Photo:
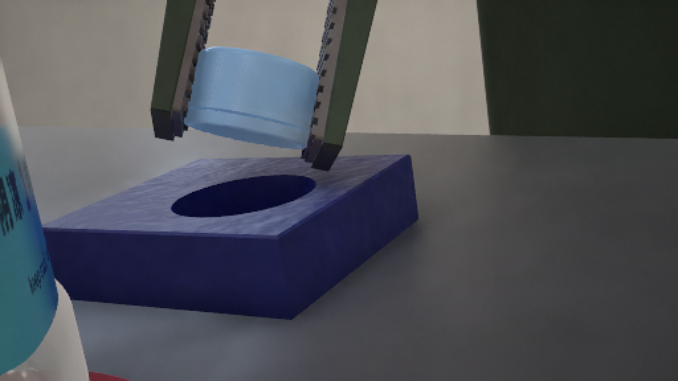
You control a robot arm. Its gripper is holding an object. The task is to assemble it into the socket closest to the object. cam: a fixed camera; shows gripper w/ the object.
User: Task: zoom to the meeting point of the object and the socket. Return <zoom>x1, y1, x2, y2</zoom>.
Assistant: <zoom>150, 0, 440, 290</zoom>
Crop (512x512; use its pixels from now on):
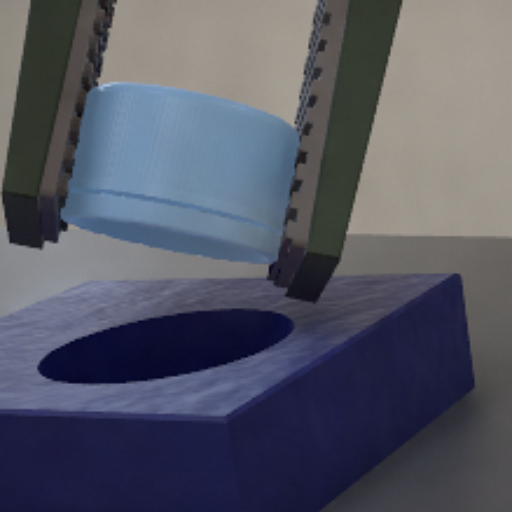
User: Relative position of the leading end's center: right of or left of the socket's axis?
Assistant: Right
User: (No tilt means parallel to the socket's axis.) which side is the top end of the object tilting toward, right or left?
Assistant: right
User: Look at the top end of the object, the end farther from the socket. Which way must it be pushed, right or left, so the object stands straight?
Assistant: Left
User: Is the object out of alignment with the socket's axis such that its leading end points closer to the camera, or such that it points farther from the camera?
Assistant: Closer
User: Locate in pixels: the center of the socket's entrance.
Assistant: [166, 344]
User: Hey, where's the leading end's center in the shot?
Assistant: [170, 241]
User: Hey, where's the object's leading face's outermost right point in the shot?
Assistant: [279, 262]
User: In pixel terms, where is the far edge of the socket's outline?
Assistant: [162, 315]
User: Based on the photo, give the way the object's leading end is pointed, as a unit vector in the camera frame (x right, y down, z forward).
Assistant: [-0.19, 0.98, -0.05]
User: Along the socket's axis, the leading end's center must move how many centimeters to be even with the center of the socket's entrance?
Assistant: 1.46 cm
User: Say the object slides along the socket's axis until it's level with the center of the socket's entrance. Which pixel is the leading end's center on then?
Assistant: [187, 340]
